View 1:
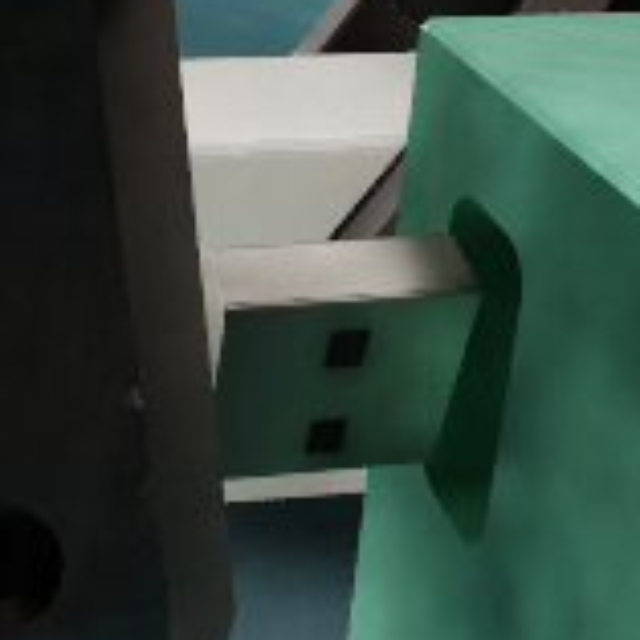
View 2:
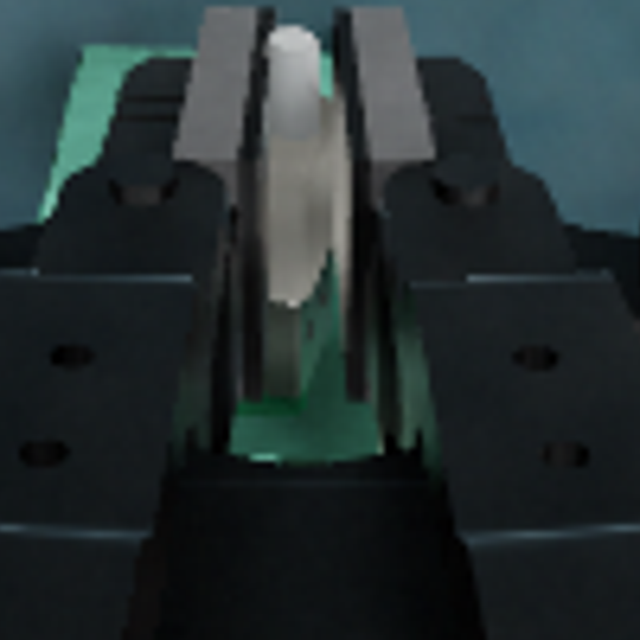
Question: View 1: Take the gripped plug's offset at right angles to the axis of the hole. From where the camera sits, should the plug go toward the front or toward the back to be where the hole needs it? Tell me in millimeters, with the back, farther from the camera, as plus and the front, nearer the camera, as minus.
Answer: -3 mm
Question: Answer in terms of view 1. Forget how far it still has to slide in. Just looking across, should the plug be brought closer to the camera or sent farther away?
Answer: closer
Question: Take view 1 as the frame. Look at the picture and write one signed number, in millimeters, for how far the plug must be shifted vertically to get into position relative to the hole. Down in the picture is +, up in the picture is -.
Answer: +1 mm
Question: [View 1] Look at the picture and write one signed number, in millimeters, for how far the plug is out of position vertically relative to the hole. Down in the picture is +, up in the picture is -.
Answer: -1 mm
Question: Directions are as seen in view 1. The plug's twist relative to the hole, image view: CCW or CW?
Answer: CW
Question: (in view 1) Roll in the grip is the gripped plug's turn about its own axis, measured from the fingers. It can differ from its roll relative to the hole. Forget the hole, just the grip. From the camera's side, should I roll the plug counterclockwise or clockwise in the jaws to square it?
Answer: counterclockwise
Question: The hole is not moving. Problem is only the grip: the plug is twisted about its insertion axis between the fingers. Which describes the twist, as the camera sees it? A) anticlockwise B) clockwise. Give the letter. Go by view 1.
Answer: B
